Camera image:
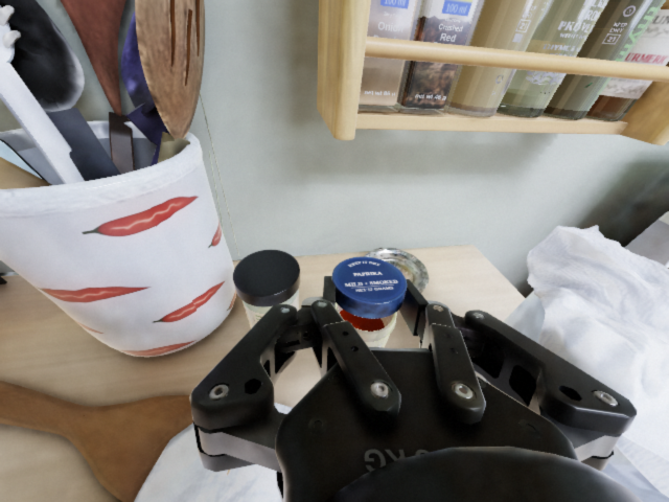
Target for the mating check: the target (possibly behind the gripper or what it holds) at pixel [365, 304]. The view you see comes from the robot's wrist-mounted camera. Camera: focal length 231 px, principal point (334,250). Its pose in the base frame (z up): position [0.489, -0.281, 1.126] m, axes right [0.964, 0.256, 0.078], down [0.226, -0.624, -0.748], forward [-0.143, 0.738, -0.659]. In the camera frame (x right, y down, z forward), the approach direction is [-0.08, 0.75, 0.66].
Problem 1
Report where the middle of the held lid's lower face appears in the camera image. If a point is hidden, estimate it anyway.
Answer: (366,290)

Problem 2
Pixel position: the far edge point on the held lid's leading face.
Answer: (372,270)

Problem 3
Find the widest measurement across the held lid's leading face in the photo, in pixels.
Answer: 74

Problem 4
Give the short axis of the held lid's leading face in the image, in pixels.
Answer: 48

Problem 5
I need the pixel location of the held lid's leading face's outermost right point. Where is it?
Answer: (403,299)

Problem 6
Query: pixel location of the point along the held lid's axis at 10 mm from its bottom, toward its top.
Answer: (368,279)

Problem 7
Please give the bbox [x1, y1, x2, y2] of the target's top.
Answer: [334, 280, 397, 333]

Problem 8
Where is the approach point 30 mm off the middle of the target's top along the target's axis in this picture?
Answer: (373,276)

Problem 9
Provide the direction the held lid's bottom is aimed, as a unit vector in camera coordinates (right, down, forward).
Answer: [-0.05, 0.85, 0.53]

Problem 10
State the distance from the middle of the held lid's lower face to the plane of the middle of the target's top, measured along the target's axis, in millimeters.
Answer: 11.6

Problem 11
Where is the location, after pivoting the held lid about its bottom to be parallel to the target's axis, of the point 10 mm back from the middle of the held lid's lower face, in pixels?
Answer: (369,281)

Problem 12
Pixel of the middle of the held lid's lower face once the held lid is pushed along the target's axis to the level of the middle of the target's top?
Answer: (364,300)

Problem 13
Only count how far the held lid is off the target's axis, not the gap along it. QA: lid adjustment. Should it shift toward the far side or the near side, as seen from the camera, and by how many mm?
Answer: Near side, 2.8 mm

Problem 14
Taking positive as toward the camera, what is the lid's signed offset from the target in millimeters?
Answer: -2.8 mm

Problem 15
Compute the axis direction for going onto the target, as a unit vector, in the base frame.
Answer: [0.00, 0.00, -1.00]

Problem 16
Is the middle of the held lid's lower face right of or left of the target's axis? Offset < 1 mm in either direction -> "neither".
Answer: Left

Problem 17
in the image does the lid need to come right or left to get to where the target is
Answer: right

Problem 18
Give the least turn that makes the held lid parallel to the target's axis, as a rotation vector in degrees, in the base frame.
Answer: [9, 4, 0]

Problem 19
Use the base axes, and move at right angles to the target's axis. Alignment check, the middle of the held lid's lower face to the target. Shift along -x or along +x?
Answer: +x

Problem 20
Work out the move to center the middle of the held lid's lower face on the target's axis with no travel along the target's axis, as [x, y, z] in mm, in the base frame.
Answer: [1.8, -2.9, 0.0]

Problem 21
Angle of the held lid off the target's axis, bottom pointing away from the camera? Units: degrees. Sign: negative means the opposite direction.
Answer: -8.3
